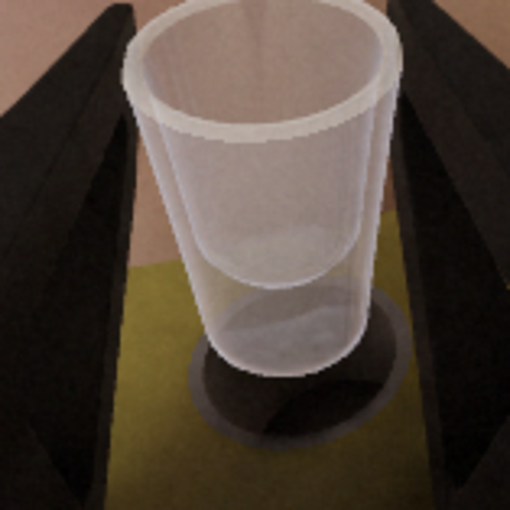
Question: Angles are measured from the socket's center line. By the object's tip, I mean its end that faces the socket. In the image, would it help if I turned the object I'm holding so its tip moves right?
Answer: Yes
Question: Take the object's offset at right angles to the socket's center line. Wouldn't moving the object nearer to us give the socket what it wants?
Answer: Yes
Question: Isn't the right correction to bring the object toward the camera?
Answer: Yes
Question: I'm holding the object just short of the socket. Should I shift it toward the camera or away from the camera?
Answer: I should shift it toward the camera.
